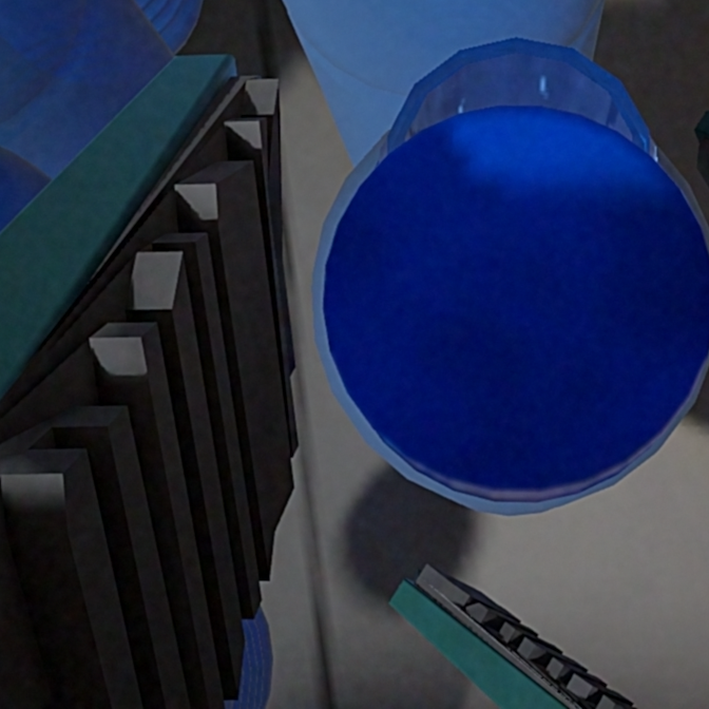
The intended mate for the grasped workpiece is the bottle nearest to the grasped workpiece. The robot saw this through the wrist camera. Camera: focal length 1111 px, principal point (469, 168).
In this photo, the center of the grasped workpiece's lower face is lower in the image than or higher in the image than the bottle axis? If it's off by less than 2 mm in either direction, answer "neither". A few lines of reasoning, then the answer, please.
Bottom at (517, 317), bottle at (518, 160)
Gap along the axis ≈ 4.9 mm
Pushed straight on, it lands at (516, 327)
Its miss has a component of 167.4 px toward the bottom of the picture
Scale that way ≈ 11.02 px/mm
Offset = 167.4 / 11.02 = 15.2 mm
Answer: lower
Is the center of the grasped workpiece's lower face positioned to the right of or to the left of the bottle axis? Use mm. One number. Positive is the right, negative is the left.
-0.4
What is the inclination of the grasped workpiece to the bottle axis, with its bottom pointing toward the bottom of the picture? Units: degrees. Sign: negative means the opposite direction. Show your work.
Bottom at (517, 317)
10 mm back along its center line: (517, 293)
If it were straight, that would be at (518, 293)
The difference has a component of 0.2 px toward the top of the picture
At about 13.44 px/mm, that's 0.2 / 13.44 = 0.0 mm
Its back end leans asin(0.0 / 10) = 0° that way
Answer: 0
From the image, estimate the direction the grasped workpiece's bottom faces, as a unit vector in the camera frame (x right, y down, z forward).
[0.04, 0.31, 0.95]
